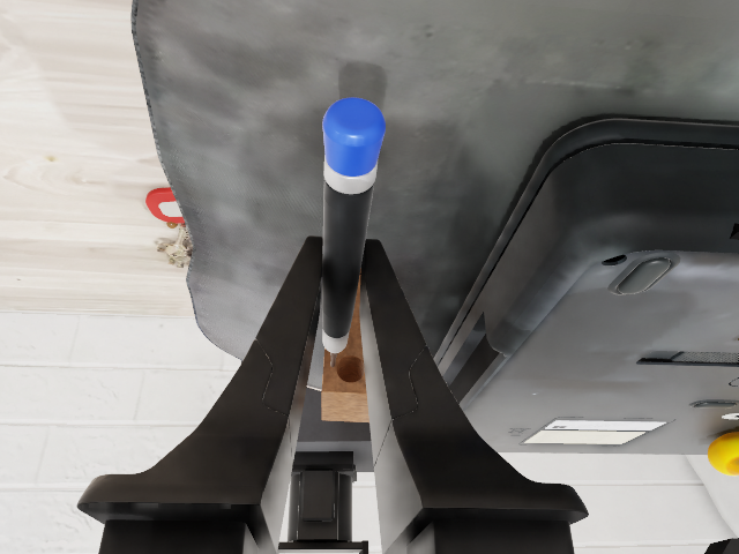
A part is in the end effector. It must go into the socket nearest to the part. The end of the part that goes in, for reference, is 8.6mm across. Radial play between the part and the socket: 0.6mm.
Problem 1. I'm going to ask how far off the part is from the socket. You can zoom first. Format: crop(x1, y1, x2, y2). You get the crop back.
crop(280, 310, 400, 430)
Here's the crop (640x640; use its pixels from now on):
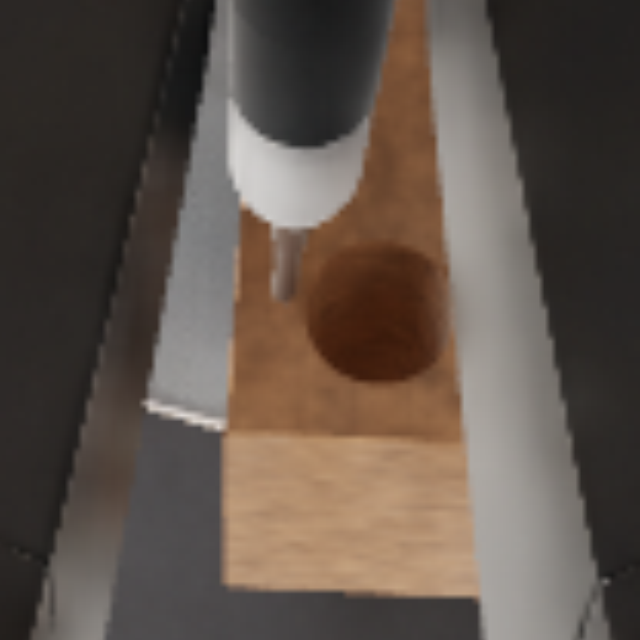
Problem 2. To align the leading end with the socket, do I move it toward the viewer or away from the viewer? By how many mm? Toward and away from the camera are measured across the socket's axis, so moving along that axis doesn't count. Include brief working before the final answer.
Leading end at [284, 304], socket at [380, 311]
Gap along the axis ≈ 1.1 mm
Pushed straight in, it lands at [283, 310]
Its miss has a component of 6.0 px toward the viewer
Scale that way ≈ 14.74 px/mm
Offset = 6.0 / 14.74 = 0.4 mm
Answer: 0.4 mm away
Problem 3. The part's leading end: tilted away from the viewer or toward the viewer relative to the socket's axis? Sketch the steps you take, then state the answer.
Leading end at [284, 304]
30 mm back along its center line: [303, 82]
If it were straight, that would be at [292, 122]
The difference has a component of 40.8 px away from the viewer
At about 16.42 px/mm, that's 40.8 / 16.42 = 2.5 mm
Its back end leans asin(2.5 / 30) = 5° that way, so its leading end points toward the viewer
Answer: toward
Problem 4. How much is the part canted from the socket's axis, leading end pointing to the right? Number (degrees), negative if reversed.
-1
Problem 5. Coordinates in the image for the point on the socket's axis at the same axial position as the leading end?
[380, 306]
